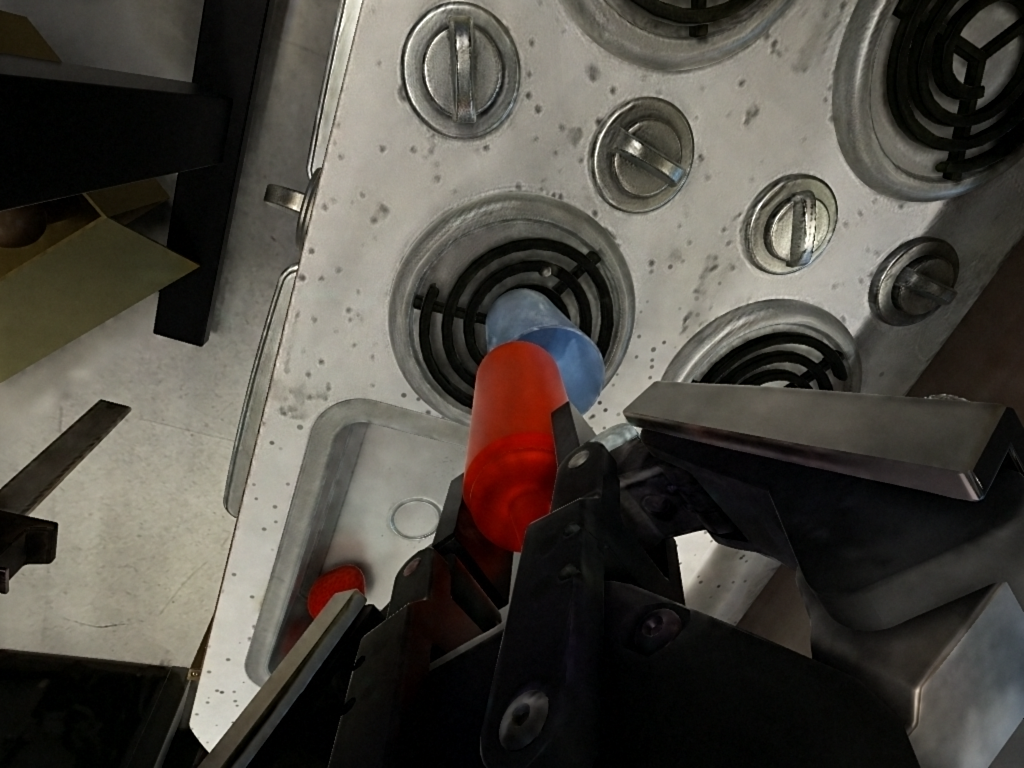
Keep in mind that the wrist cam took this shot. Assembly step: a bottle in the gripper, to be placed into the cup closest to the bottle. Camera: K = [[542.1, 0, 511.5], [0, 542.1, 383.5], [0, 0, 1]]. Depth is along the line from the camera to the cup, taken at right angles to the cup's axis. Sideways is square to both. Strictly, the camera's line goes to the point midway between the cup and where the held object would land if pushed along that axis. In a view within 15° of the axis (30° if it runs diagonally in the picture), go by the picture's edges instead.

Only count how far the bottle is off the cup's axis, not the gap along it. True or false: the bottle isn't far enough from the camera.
True
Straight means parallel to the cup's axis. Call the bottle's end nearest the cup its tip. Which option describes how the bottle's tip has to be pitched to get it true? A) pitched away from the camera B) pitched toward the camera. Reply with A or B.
B
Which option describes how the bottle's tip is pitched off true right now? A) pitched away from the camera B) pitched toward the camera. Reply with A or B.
A
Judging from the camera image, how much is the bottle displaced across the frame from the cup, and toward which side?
11.2 mm toward the left
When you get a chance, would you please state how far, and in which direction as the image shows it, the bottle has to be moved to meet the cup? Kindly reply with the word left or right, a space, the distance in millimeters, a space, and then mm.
right 11.2 mm
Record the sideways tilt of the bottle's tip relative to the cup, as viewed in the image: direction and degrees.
Right, 4.9°
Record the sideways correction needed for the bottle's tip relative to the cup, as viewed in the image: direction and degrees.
Left, 4.9°
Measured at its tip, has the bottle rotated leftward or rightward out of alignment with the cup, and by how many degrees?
Rightward, 4.9°
